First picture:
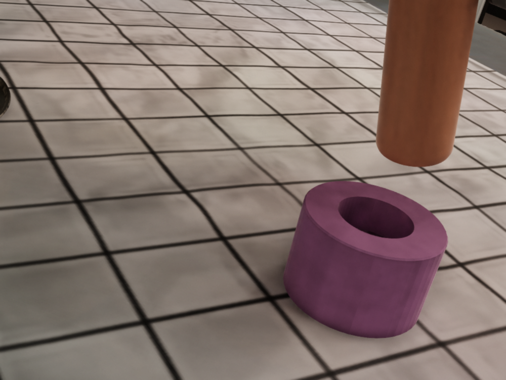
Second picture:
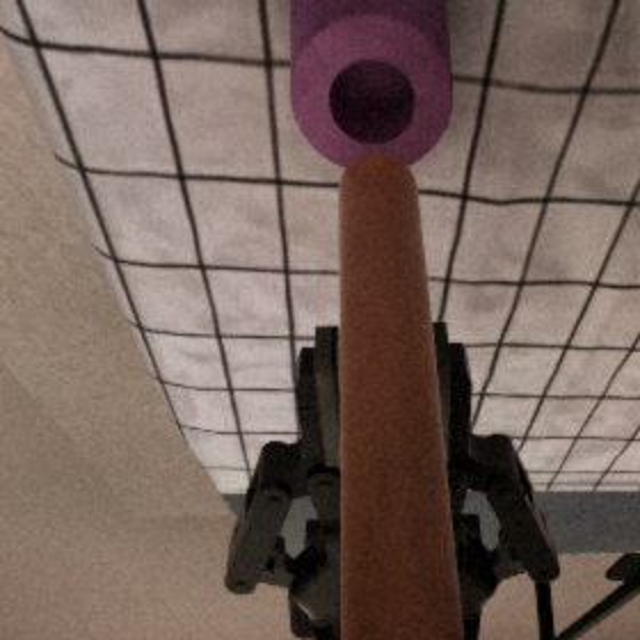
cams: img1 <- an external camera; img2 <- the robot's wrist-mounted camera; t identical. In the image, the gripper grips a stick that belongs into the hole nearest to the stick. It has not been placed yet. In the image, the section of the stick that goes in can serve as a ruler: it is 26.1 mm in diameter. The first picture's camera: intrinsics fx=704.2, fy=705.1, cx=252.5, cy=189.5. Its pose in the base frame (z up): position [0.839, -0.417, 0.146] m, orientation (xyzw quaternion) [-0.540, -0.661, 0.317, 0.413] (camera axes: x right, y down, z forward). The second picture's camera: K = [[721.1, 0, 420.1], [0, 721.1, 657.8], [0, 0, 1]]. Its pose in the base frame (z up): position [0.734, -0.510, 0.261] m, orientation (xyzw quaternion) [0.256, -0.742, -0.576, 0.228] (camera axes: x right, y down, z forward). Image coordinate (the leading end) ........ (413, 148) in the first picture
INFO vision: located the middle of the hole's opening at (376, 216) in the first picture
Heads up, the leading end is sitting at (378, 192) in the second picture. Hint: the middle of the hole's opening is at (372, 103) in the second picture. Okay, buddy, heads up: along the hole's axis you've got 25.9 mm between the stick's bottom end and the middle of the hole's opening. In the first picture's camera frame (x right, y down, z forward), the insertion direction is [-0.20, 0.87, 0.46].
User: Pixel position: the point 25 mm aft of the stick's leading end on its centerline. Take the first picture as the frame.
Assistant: (422, 82)
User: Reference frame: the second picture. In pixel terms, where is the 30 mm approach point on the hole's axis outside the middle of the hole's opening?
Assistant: (375, 179)
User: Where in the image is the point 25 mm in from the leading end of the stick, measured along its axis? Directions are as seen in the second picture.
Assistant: (380, 239)
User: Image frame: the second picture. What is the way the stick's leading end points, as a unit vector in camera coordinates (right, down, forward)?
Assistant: [-0.05, -0.88, 0.48]
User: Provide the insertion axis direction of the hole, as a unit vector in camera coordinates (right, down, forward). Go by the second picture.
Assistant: [-0.04, -0.97, 0.23]
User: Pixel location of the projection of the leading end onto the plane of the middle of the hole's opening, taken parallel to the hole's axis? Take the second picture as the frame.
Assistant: (375, 129)
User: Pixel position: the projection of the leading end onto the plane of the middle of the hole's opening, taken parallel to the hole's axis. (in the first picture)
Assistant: (391, 212)
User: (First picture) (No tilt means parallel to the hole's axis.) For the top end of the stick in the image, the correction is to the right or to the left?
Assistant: right
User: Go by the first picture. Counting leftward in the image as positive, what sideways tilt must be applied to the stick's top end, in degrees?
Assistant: -9°
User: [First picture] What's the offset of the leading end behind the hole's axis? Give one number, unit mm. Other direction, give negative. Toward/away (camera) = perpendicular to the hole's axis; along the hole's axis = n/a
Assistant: 7.3
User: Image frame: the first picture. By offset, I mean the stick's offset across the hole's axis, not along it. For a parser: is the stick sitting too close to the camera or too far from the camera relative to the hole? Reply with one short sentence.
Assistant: It is too far from the camera.
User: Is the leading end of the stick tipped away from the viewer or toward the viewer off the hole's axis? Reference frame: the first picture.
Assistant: away
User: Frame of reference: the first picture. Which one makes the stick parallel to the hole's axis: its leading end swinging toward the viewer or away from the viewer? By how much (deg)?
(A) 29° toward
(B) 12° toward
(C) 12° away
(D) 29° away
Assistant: B
